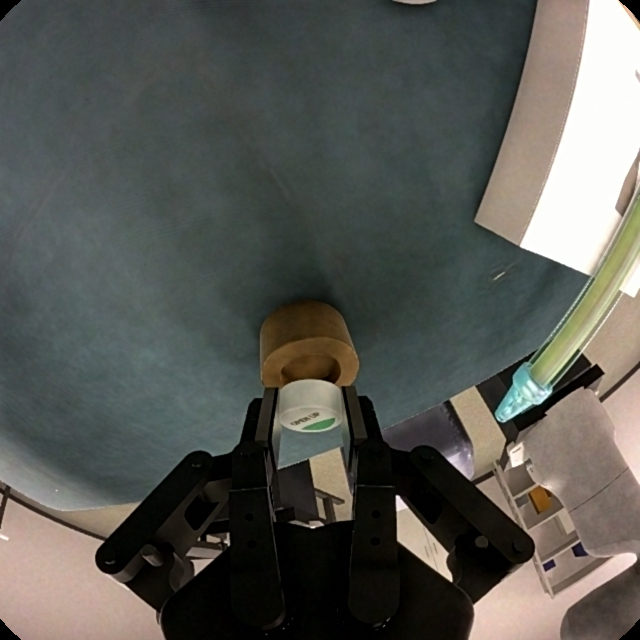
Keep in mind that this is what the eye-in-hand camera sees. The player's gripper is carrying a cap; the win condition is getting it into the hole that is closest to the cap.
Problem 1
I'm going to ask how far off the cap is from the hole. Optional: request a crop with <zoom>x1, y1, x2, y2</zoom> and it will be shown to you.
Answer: <zoom>250, 340, 380, 470</zoom>
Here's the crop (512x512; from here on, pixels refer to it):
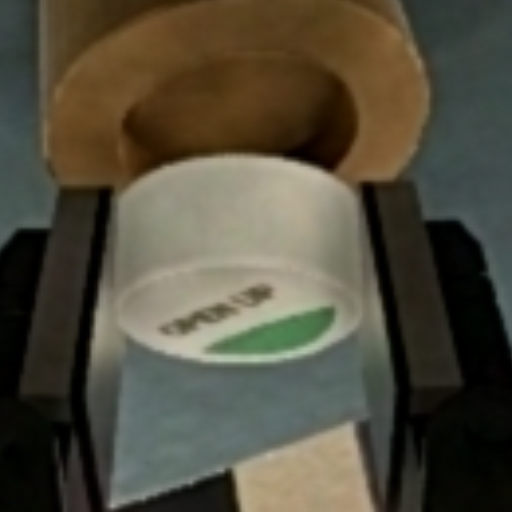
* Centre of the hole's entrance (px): [239, 138]
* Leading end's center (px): [238, 218]
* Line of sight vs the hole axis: 49°
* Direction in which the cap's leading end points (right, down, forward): [-0.02, -0.73, 0.68]
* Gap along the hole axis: 12.0 mm
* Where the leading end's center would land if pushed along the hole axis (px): [225, 148]
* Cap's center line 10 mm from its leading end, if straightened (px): [249, 282]
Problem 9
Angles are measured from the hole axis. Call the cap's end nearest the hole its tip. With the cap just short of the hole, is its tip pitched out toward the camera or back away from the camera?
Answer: Out toward the camera
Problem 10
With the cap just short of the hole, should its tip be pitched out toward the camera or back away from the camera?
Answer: Back away from the camera
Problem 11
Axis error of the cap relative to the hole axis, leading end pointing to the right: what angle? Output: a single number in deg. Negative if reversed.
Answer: 9
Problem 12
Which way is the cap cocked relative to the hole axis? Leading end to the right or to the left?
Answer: Right
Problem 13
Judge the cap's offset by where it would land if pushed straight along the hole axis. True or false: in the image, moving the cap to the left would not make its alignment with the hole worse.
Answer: False
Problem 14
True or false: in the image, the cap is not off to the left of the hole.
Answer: False
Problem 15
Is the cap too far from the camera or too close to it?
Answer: Too far from the camera, by 1.5 mm.
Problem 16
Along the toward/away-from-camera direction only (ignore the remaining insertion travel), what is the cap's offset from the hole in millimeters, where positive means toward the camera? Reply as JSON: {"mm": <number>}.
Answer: {"mm": -1.5}
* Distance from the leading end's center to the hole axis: 2.6 mm
